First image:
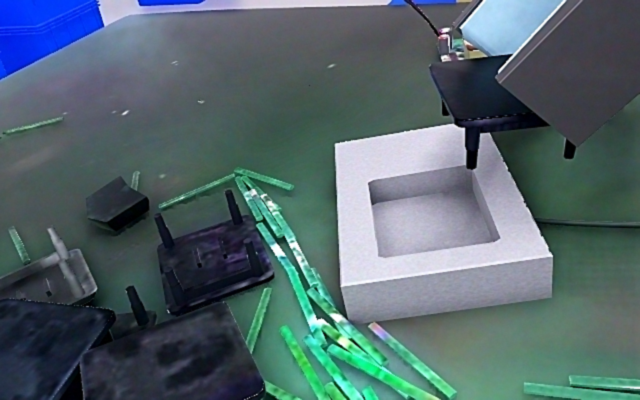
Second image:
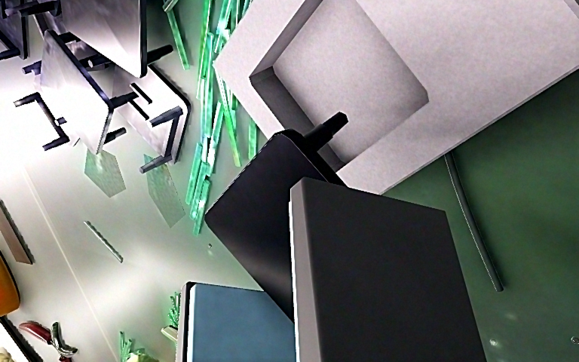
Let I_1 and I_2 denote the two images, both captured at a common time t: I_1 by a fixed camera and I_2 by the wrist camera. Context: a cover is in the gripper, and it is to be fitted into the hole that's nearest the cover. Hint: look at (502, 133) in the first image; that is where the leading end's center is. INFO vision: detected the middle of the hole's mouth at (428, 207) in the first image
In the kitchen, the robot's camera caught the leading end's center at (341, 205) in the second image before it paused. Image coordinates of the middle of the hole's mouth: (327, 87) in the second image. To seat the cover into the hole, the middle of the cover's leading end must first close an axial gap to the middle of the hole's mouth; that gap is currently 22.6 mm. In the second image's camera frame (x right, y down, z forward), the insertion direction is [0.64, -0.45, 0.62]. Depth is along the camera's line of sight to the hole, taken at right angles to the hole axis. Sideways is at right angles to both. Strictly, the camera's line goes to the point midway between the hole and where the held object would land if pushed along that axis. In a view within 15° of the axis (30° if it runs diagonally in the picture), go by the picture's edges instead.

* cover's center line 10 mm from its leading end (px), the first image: (504, 104)
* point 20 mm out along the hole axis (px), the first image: (422, 157)
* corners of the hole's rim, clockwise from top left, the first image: (367, 180), (470, 164), (502, 240), (377, 259)
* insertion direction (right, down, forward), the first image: [0.19, 0.82, 0.54]
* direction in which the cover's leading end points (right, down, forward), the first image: [0.11, 0.83, 0.55]
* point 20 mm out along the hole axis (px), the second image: (276, 116)
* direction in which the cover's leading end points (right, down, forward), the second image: [0.59, -0.51, 0.63]
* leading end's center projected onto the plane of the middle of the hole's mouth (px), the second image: (392, 163)
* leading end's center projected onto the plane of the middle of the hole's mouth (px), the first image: (504, 192)

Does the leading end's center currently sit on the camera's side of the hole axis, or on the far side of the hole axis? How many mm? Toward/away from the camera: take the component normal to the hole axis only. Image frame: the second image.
camera's side, 4.0 mm

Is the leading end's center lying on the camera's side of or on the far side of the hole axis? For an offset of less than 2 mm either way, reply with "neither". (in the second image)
camera's side

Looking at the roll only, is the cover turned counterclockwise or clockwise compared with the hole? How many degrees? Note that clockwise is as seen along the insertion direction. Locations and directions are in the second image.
counterclockwise, 1°

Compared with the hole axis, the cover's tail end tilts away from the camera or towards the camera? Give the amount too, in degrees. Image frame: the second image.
0°

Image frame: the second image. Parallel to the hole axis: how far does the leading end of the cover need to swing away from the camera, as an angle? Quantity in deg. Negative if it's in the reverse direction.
0

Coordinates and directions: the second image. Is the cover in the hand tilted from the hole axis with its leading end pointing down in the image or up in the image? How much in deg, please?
up, 4°

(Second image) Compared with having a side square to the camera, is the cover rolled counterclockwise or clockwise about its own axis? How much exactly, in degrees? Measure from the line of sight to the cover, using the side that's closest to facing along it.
clockwise, 6°
